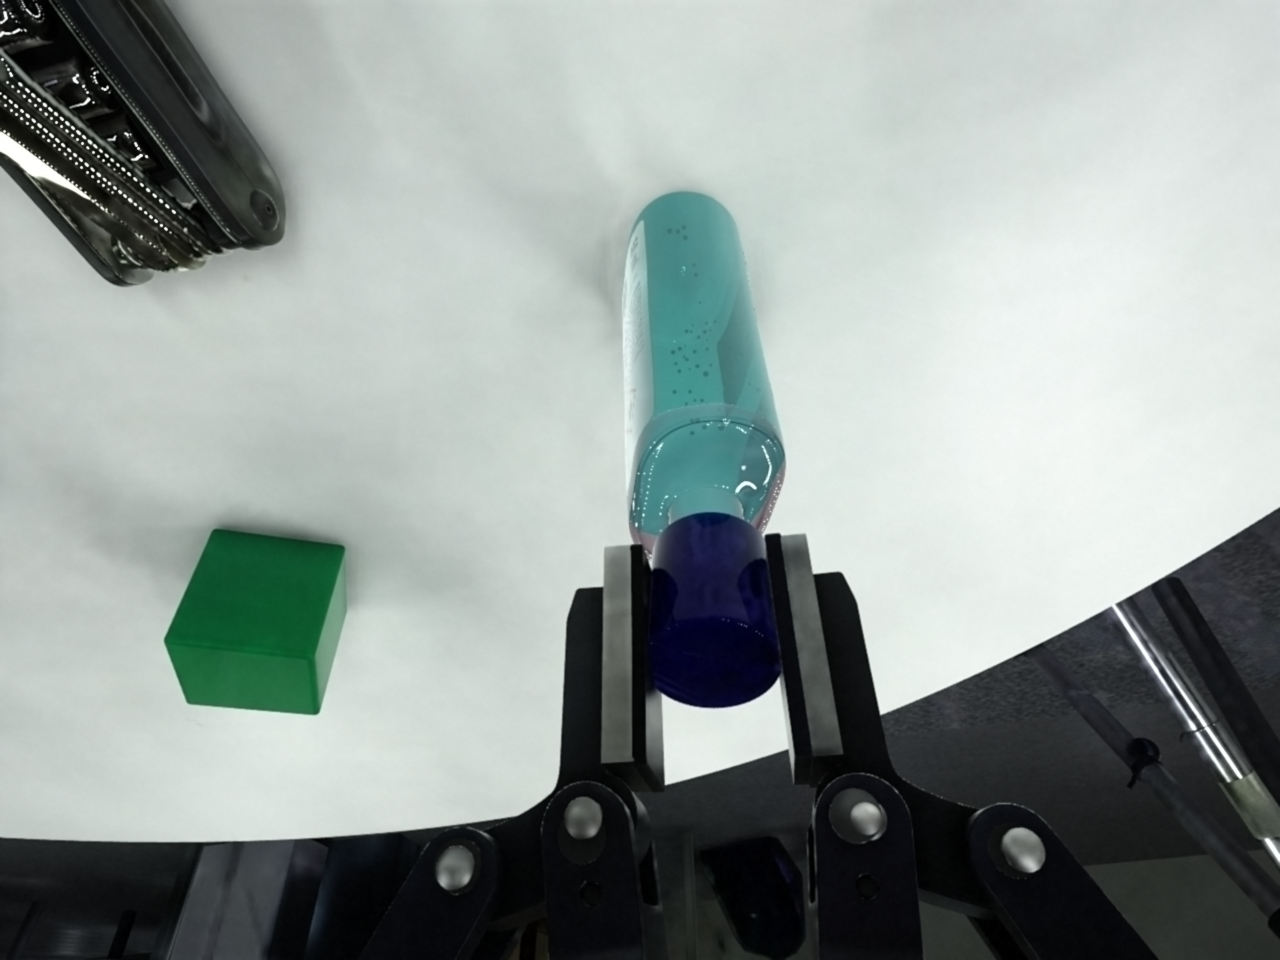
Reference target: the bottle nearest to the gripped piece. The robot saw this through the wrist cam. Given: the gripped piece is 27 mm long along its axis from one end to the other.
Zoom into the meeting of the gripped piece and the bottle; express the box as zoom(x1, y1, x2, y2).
zoom(510, 440, 880, 810)
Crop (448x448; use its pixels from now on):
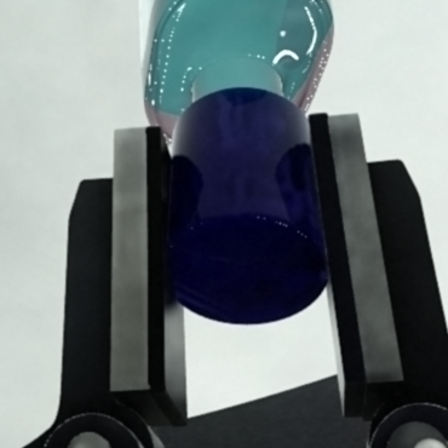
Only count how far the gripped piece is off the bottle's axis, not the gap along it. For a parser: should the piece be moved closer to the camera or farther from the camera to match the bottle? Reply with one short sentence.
It should be moved farther from the camera.
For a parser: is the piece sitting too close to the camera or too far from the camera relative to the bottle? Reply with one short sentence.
It is too close to the camera.
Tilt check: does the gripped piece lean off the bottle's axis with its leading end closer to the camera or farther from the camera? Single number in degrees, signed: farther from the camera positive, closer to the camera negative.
12
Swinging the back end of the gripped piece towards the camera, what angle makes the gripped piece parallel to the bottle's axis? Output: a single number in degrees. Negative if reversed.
-12
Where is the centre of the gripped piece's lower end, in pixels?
(242, 140)
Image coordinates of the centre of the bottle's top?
(236, 88)
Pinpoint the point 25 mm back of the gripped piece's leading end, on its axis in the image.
(244, 264)
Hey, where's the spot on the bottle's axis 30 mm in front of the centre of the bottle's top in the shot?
(252, 245)
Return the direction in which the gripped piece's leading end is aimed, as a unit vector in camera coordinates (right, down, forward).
[0.06, -0.60, 0.80]
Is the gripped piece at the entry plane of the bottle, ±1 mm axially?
No
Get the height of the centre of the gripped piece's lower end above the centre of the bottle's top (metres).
0.012 m
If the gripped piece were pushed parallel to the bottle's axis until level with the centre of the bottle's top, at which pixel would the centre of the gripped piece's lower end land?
(236, 79)
